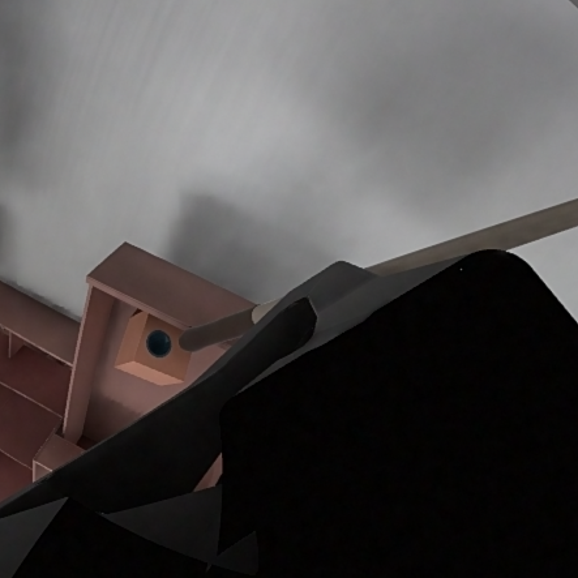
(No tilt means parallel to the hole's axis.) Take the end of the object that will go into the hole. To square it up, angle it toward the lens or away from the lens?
Toward the lens
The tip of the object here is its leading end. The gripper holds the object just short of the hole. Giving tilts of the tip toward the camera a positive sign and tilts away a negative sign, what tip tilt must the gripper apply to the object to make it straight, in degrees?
+4.9°
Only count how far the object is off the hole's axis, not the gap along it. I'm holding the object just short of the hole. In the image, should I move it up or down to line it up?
up
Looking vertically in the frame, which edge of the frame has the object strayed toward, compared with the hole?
The bottom edge
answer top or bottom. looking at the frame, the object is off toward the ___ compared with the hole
bottom
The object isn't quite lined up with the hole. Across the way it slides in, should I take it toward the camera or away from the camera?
away
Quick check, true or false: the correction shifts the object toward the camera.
False
